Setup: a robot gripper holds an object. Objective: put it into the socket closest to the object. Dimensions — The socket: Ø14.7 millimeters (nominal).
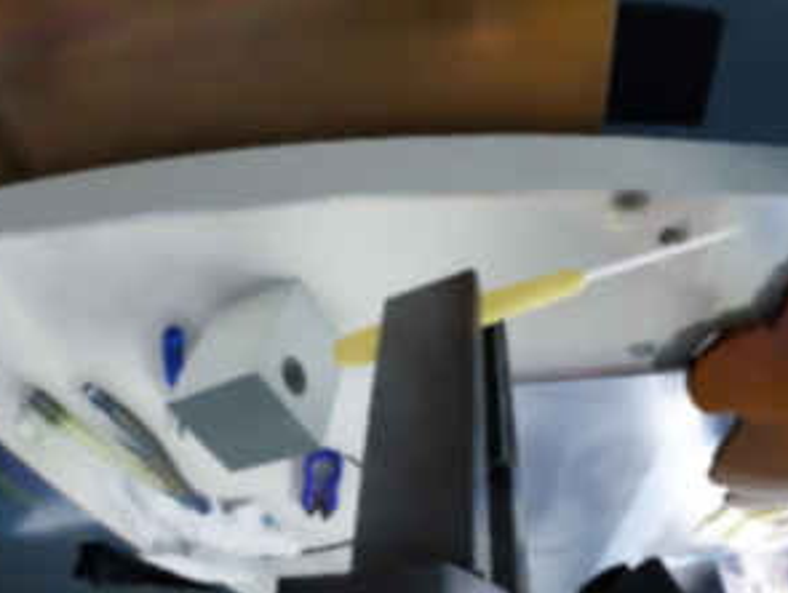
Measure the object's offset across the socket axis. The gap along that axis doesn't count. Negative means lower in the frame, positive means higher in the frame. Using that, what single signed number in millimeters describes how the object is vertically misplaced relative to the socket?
+1.8 mm
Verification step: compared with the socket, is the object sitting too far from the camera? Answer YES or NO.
NO
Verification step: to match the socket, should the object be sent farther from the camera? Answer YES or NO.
YES
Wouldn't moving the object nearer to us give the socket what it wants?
No
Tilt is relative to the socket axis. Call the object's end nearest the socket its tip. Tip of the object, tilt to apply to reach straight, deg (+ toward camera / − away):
5.0°
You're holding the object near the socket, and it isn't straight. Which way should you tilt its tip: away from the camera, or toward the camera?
toward
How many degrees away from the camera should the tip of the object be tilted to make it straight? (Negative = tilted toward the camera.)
-5.0°
